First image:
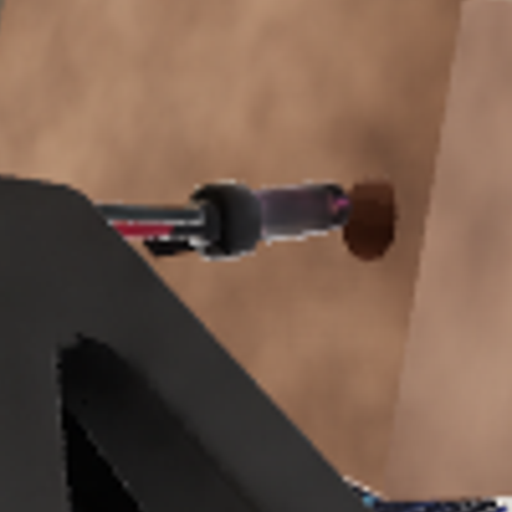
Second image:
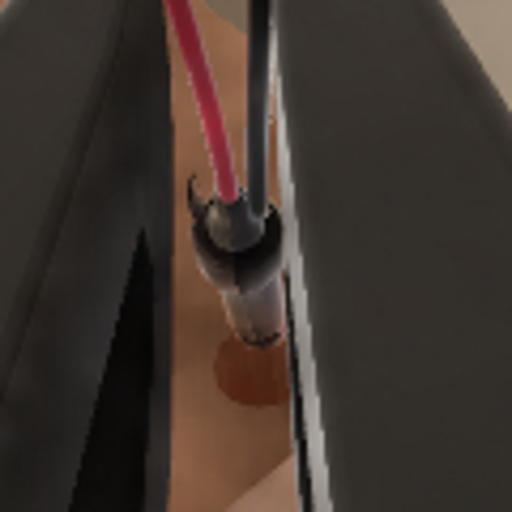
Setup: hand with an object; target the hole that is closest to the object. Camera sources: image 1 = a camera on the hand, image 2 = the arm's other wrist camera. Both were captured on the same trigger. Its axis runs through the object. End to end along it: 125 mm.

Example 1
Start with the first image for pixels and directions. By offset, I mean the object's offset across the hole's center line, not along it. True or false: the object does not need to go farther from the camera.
True

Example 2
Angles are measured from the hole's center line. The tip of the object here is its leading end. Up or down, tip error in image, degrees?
Up 7°

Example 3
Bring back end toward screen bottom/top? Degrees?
Toward screen top, 7°

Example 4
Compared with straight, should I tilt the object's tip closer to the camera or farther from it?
Closer to the camera.

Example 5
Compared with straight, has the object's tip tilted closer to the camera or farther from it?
Farther from the camera.

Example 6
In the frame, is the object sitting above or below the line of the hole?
Above

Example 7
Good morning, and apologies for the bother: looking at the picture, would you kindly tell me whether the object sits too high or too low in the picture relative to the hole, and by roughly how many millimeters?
Too high, by 0.6 mm
